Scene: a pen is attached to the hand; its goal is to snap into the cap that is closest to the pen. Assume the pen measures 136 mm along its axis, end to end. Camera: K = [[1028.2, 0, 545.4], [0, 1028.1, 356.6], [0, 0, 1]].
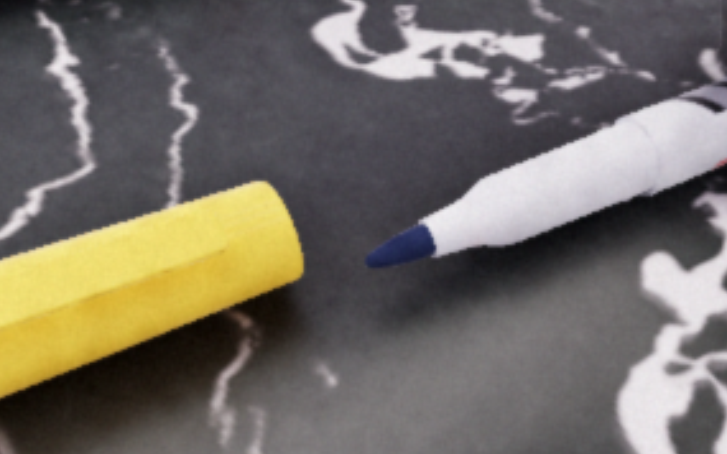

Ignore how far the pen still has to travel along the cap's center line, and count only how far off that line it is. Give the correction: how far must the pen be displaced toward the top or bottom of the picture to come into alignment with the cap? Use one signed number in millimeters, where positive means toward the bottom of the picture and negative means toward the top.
-6.3 mm

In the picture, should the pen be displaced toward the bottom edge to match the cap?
No

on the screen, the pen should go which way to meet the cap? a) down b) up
b

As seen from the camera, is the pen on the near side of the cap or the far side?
near
